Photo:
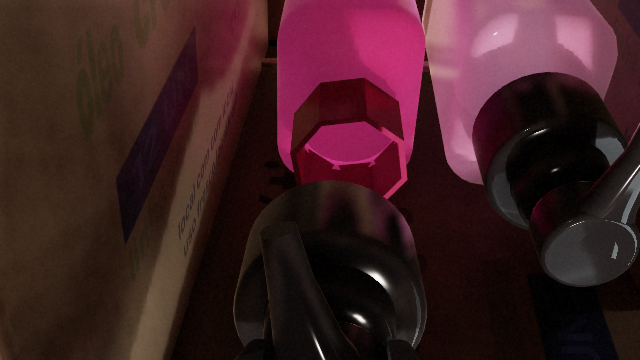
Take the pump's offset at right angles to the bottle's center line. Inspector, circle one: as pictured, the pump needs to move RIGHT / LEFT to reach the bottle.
Right
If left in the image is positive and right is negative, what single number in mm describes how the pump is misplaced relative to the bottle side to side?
+4.2 mm
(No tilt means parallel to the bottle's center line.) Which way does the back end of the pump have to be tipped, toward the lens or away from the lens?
Away from the lens
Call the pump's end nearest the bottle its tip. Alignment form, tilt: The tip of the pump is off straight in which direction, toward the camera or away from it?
The tip is off straight by 12° away from the camera.
